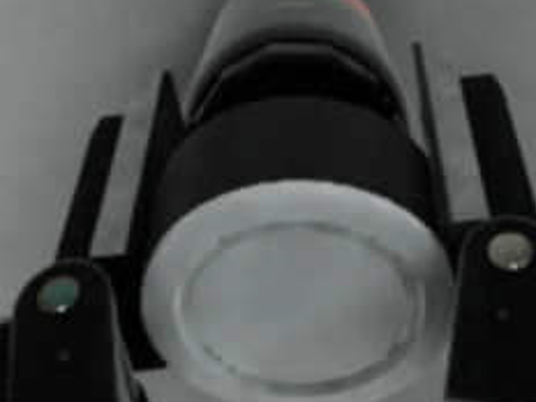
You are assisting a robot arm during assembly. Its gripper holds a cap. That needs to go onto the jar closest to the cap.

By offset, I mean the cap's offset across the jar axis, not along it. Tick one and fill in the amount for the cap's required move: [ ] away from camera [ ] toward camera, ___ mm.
Toward camera, 2 mm
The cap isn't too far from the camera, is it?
Yes, it is.
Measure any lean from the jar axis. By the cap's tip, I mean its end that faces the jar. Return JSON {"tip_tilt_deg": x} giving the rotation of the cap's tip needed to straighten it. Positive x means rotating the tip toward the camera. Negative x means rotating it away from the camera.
{"tip_tilt_deg": -25}
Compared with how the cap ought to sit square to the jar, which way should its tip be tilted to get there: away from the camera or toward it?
Away from the camera
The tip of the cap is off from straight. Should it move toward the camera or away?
away
